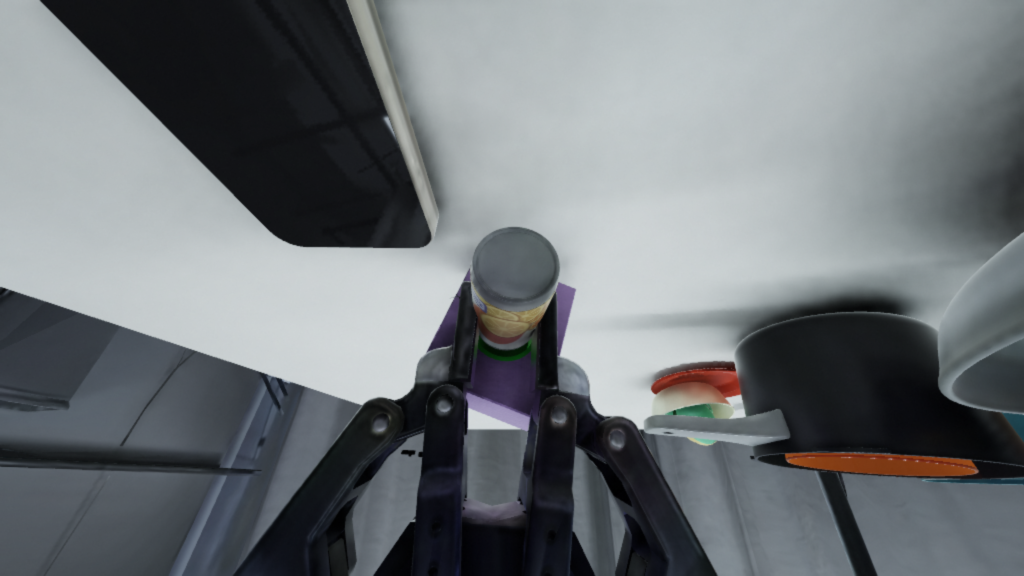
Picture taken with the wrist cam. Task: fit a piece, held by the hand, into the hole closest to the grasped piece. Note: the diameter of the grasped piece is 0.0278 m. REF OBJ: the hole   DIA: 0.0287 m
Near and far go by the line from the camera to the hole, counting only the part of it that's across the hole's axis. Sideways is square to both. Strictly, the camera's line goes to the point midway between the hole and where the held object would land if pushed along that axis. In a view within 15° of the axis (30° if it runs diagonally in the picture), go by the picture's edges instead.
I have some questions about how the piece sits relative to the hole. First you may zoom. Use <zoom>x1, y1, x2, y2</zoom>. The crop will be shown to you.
<zoom>390, 200, 580, 390</zoom>
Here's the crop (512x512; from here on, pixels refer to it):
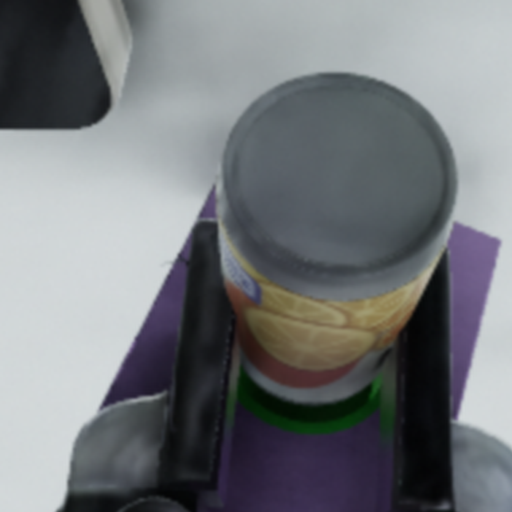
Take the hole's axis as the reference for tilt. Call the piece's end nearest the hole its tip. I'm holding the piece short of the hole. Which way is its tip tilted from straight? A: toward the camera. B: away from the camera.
B
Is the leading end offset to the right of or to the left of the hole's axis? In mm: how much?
Left, 0.6 mm
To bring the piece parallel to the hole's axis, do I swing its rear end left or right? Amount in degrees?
Right, 5°
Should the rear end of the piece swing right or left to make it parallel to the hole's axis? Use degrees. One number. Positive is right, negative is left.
5
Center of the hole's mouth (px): (308, 341)
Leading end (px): (312, 325)
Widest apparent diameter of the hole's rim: 167 px
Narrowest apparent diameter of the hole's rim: 150 px
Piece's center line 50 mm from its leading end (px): (341, 171)
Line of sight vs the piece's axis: 20°
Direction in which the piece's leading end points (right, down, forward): [-0.08, 0.44, 0.90]
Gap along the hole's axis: 6.4 mm
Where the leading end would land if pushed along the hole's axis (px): (304, 341)
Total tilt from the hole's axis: 10°
